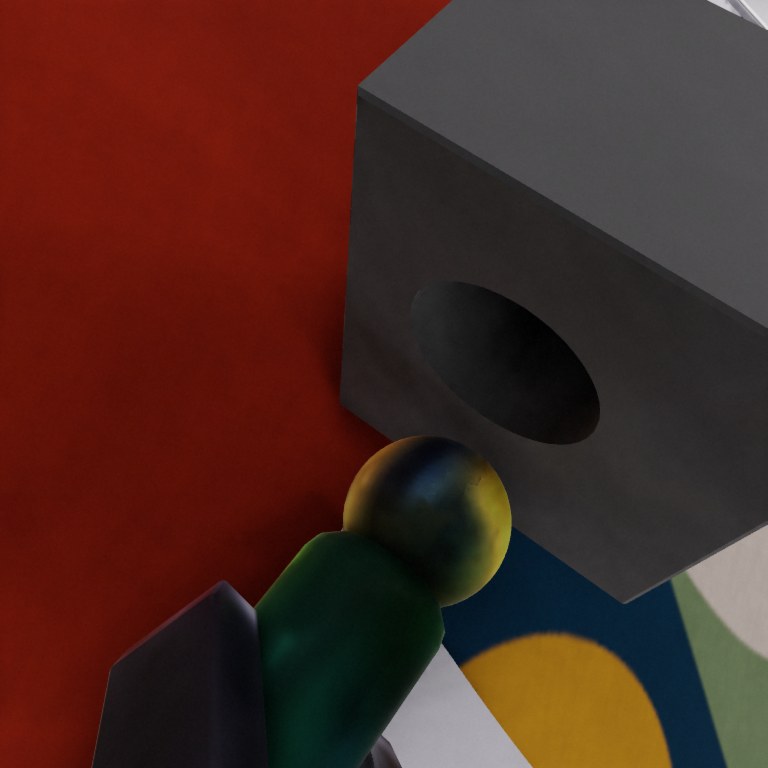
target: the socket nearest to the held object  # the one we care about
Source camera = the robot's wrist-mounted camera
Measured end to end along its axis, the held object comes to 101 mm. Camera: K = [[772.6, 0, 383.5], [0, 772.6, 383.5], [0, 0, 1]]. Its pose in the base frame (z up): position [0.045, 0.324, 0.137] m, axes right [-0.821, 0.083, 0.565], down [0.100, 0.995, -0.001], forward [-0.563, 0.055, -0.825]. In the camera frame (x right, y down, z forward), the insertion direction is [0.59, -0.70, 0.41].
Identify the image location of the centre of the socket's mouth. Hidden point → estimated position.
(499, 367)

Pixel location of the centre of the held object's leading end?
(473, 457)

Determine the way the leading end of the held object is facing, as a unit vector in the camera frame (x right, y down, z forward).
[0.59, -0.70, 0.39]

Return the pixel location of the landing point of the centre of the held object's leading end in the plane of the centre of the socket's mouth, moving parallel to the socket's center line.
(491, 432)

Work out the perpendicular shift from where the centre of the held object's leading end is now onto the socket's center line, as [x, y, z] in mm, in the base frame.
[8.8, -11.1, 12.5]

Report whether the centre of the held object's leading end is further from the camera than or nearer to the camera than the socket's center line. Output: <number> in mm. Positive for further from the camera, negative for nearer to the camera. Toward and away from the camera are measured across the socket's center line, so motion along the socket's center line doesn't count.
18

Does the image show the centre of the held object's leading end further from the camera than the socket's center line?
yes
